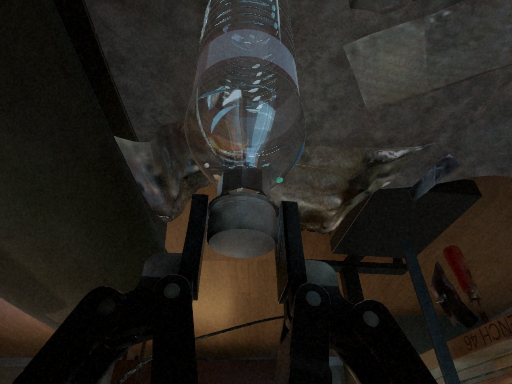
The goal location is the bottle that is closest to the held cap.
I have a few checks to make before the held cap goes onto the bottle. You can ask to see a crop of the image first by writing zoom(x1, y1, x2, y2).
zoom(190, 150, 300, 260)
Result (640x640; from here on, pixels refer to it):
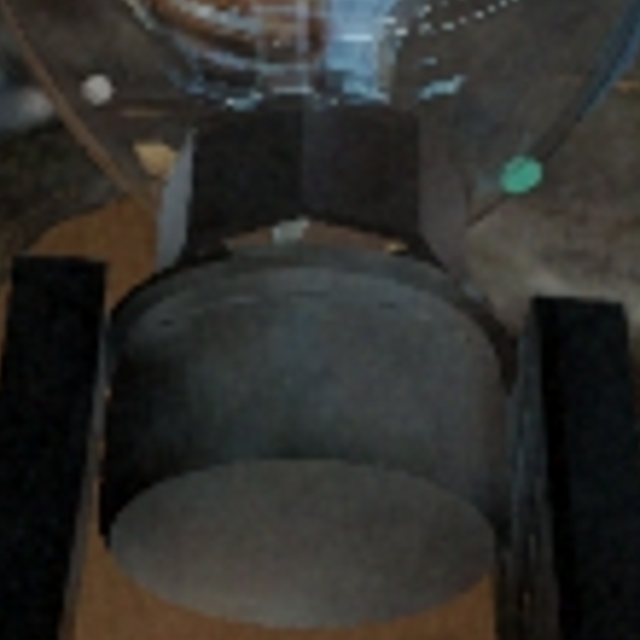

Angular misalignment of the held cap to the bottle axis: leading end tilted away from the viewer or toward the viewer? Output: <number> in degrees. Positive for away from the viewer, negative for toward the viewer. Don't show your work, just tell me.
-4

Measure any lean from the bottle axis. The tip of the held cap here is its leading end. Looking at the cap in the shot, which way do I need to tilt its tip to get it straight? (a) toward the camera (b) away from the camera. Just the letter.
b

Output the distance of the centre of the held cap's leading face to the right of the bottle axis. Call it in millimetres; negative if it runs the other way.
0.0

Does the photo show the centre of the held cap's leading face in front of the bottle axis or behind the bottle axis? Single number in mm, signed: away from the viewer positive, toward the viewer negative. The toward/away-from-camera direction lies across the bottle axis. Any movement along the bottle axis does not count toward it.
-4.3

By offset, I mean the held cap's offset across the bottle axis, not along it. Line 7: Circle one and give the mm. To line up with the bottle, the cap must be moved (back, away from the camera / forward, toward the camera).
Back, away from the camera, 4.3 mm
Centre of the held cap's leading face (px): x=309, y=355
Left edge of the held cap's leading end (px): x=100, y=350
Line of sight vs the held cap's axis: 59°
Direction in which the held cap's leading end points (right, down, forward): [0.01, -0.83, 0.56]
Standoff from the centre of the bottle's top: 7.7 mm
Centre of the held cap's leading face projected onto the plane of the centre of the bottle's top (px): x=311, y=272
